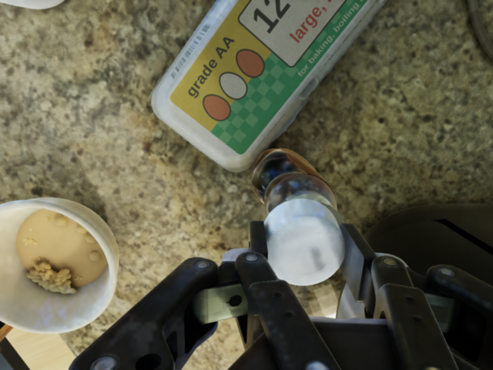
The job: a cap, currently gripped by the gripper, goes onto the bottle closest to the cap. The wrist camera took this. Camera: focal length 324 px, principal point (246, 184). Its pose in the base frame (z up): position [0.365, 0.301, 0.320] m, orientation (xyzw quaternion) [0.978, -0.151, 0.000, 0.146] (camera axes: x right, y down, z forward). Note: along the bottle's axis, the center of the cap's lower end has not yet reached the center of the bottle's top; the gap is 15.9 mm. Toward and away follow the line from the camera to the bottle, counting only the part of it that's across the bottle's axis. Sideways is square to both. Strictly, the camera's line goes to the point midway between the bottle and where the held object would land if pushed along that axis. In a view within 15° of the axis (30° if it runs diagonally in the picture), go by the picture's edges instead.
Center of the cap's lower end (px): (299, 234)
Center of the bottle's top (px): (313, 230)
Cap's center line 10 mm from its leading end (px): (302, 243)
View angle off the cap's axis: 28°
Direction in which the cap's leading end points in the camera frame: [0.03, -0.31, 0.95]
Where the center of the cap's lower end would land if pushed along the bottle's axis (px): (294, 222)
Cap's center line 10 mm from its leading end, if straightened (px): (303, 242)
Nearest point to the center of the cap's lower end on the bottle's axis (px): (320, 243)
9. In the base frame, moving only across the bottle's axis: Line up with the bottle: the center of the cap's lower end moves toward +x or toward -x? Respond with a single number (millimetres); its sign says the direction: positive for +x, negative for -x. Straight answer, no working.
10
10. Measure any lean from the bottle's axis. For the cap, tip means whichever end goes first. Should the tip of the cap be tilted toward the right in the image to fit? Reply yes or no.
no
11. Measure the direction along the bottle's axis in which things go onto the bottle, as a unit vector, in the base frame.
[0.00, 0.00, -1.00]
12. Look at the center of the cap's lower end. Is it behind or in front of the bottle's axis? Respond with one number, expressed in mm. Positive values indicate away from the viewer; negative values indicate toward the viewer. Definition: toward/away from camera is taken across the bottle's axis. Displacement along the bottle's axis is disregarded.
-10
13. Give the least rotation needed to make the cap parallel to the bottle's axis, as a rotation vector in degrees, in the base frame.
[0, 5, 0]
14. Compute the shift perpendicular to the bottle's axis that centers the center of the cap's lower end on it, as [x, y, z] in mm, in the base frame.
[9.6, -8.7, 0.0]
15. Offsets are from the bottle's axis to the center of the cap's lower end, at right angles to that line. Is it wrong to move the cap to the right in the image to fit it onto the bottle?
No
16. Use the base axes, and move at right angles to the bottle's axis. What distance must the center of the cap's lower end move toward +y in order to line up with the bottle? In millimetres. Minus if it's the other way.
-9
